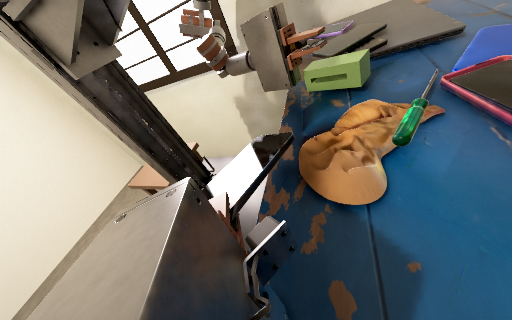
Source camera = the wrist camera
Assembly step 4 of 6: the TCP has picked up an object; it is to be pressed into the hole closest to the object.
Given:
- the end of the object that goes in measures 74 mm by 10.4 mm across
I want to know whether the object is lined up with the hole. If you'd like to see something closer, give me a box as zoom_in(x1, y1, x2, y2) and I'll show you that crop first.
zoom_in(160, 20, 380, 240)
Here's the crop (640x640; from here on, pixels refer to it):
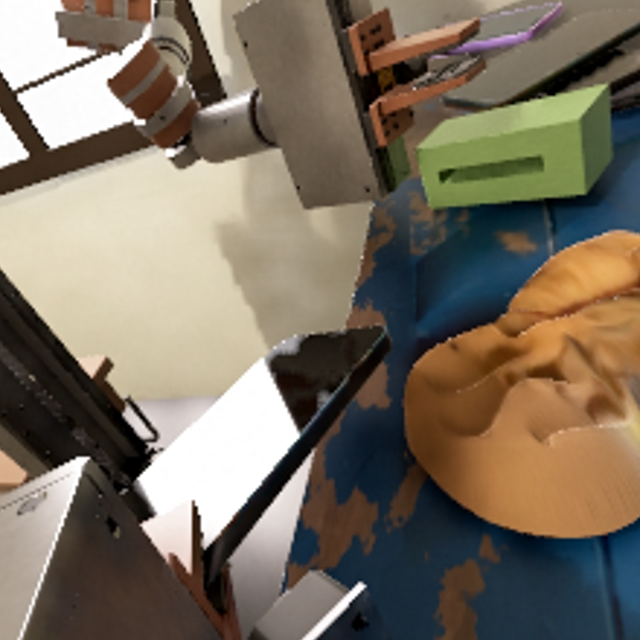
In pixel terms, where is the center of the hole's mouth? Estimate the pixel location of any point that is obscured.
x=487, y=171
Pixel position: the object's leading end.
x=337, y=338
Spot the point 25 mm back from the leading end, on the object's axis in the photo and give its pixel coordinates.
x=315, y=362
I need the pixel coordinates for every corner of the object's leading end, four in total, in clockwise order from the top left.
x=291, y=336, x=384, y=323, x=390, y=341, x=297, y=351
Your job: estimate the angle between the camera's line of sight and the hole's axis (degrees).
36.4 deg
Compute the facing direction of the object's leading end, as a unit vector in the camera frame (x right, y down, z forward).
[0.54, -0.59, 0.61]
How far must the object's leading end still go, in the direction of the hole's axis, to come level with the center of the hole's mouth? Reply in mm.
Can't tell exactly at this size: probably 161 to 203 mm. A closer look would help.
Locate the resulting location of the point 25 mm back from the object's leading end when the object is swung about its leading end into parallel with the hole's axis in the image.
x=310, y=368
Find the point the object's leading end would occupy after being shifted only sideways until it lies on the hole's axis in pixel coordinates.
x=337, y=338
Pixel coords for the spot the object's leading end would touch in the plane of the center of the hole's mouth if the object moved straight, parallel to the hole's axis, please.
x=487, y=171
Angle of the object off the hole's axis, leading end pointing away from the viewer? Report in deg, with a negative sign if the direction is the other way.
+15.1
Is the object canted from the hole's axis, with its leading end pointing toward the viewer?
No
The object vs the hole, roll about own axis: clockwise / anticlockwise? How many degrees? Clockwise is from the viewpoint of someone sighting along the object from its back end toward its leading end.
Anticlockwise, 5.8 deg
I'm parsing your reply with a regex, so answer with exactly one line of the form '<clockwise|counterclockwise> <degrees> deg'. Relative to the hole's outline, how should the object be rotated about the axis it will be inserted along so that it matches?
clockwise 5.8 deg
